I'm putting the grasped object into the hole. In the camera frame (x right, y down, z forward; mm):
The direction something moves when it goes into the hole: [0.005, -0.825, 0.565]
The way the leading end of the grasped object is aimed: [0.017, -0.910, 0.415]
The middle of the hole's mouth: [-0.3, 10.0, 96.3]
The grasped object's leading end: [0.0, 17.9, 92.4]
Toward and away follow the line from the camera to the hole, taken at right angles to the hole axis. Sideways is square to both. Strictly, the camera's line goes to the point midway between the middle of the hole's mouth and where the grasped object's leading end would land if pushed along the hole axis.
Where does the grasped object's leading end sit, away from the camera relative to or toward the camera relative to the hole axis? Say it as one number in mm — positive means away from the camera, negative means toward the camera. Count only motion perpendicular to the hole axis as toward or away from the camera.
+1.2

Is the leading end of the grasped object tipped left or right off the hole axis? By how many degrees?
right, 1°

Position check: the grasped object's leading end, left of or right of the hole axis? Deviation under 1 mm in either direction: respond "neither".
neither

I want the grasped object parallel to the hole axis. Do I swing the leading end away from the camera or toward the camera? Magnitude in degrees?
away, 10°
